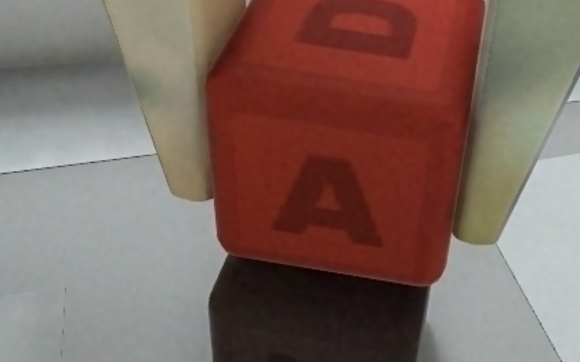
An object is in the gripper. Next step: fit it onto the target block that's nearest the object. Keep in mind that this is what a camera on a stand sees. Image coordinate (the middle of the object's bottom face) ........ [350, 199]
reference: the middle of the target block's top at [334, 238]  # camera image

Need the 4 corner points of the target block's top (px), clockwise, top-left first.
[269, 161], [440, 189], [414, 331], [208, 296]
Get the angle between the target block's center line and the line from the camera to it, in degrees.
43
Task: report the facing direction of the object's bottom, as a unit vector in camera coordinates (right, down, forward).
[-0.10, 0.79, 0.61]
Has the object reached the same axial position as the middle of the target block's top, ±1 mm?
No
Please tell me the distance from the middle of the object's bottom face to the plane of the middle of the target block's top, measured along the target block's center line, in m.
0.009
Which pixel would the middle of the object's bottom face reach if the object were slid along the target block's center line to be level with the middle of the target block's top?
[347, 238]
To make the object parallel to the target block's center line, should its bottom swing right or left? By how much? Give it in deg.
0°
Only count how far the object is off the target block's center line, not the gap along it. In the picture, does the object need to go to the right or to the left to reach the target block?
It needs to go to the left.
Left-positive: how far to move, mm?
2 mm
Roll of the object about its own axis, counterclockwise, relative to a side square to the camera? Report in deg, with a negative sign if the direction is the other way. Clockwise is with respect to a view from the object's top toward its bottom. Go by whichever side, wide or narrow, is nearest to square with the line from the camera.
-10
